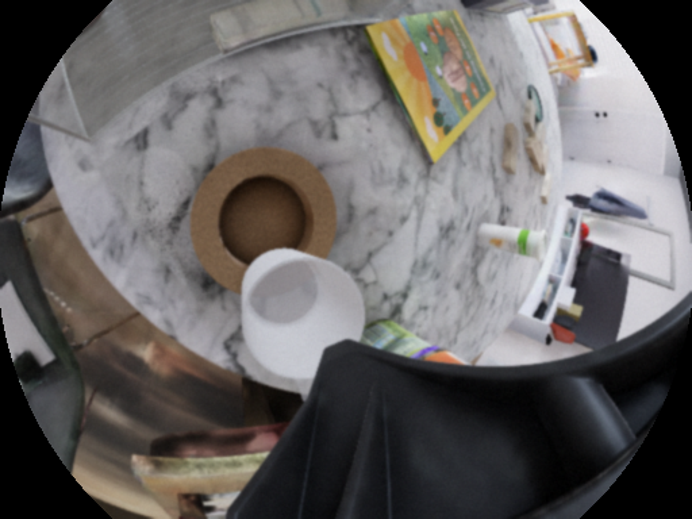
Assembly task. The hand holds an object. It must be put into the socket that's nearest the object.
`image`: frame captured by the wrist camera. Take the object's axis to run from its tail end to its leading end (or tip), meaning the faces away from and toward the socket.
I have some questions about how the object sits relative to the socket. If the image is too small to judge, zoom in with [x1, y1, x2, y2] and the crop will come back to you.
[130, 80, 490, 440]
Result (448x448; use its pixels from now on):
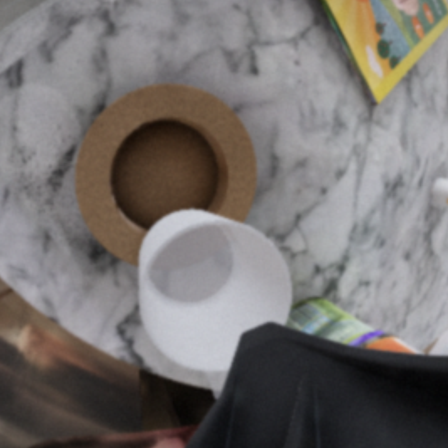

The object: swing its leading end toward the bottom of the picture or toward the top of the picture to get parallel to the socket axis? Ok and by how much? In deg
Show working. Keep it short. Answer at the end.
Leading end at x=190, y=260
30 mm back along its center line: x=205, y=282
If it were straight, that would be at x=214, y=290
The difference has a component of 9.0 px toward the top of the picture
At about 2.64 px/mm, that's 9.0 / 2.64 = 3.4 mm
Its tail end leans asin(3.4 / 30) = 7° that way, so its leading end points toward the bottom of the picture
Final answer: Up, 7°

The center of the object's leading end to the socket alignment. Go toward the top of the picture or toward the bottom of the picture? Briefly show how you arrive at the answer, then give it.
Leading end at x=190, y=260, socket at x=171, y=179
Gap along the axis ≈ 3.3 mm
Pushed straight in, it lands at x=188, y=258
Its miss has a component of 81.3 px toward the bottom of the picture
Scale that way ≈ 2.33 px/mm
Offset = 81.3 / 2.33 = 34.9 mm
Final answer: Up

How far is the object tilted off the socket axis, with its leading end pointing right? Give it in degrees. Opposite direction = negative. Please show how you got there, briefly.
Leading end at x=190, y=260
30 mm back along its center line: x=205, y=282
If it were straight, that would be at x=214, y=290
The difference has a component of 7.7 px left
At about 2.85 px/mm, that's 7.7 / 2.85 = 2.7 mm
Its tail end leans asin(2.7 / 30) = 5° that way, so its leading end points right
Final answer: 5

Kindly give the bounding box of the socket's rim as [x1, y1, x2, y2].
[109, 116, 228, 239]

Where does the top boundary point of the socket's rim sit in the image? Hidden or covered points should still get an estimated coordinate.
x=169, y=116

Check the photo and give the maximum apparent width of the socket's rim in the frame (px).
123 px

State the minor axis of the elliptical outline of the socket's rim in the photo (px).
118 px

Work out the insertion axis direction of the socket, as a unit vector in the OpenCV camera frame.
[-0.49, -0.23, 0.84]

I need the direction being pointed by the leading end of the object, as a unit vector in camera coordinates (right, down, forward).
[-0.41, -0.13, 0.90]
